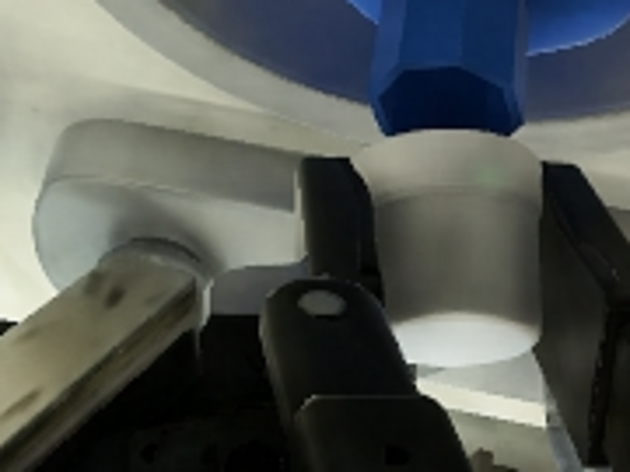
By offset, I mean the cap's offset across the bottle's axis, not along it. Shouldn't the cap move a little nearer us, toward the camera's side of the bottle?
Yes
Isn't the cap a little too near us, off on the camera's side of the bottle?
No
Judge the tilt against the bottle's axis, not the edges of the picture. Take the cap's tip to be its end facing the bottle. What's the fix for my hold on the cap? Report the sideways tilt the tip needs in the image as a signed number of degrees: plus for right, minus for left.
9°
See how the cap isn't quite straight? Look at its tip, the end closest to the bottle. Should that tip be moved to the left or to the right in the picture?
Right
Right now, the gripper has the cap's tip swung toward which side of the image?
Left
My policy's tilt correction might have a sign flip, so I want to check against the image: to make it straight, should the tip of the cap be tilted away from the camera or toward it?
The tip should be tilted away from the camera.
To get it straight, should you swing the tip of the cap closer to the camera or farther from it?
farther
